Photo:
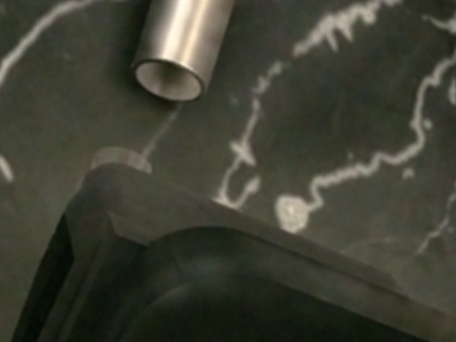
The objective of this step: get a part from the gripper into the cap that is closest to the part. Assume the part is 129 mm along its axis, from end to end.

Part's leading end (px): (122, 163)
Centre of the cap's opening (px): (168, 81)
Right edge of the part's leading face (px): (151, 171)
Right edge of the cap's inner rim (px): (200, 92)
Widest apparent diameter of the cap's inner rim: 67 px
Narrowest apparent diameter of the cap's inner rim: 33 px
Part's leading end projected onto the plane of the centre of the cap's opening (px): (149, 74)
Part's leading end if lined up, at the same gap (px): (141, 170)
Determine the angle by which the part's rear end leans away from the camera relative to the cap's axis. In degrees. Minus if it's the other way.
-6
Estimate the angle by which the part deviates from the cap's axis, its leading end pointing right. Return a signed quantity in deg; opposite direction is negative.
-3
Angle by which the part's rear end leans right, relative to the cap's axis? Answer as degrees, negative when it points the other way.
3
